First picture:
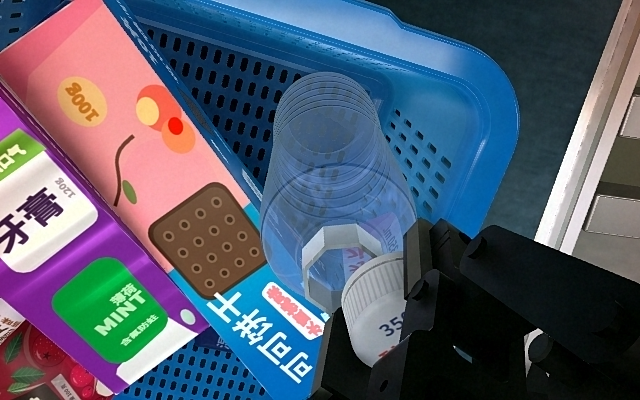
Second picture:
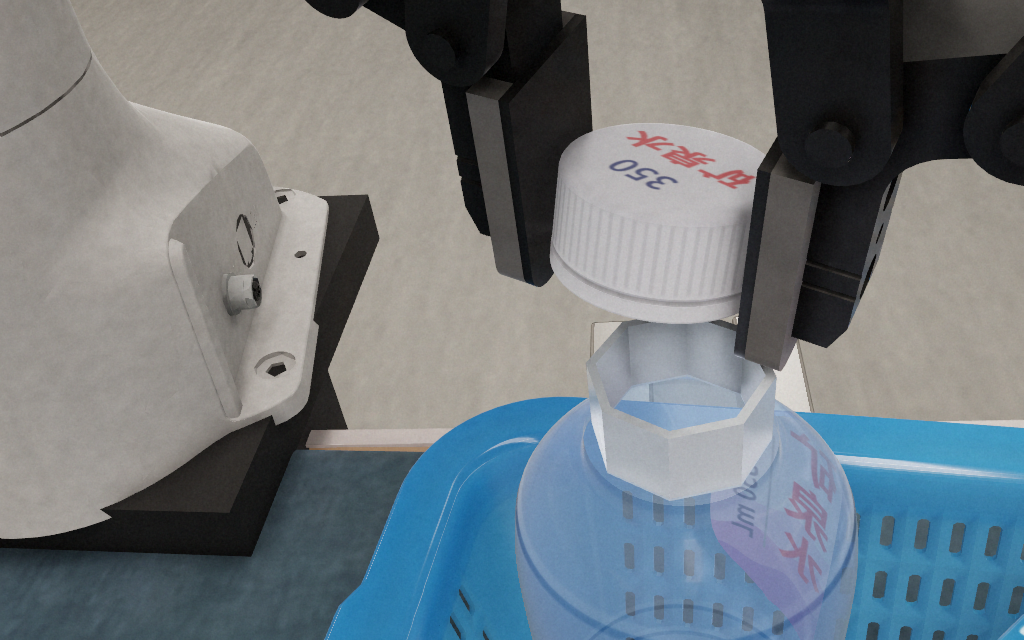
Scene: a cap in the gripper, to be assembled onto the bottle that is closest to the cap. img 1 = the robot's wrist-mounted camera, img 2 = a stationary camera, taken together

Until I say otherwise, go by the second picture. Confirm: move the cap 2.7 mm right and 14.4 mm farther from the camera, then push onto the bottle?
Not yet. That move goes the wrong way. Swing the cap's rear end 9 degrees left and 8 degrees closer to the camera, pivoting on its leading end. Shift the cap 2.7 mm right and 14.4 mm closer to the camera. Then slide it straight on.
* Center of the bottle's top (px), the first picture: (345, 280)
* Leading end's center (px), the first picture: (395, 293)
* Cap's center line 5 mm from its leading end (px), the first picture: (399, 305)
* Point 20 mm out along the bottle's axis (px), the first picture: (349, 317)
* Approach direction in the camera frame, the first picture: [-0.03, -0.40, 0.92]
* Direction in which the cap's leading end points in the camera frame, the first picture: [-0.13, -0.55, 0.82]
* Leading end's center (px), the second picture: (657, 265)
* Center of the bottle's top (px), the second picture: (678, 369)
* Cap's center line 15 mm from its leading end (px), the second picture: (670, 175)
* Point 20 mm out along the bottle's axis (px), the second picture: (676, 260)
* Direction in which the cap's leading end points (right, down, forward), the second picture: [-0.05, 0.83, 0.55]
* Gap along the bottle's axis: 8.3 mm
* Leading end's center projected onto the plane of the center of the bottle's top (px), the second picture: (658, 306)
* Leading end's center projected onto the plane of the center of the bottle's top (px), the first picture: (392, 279)
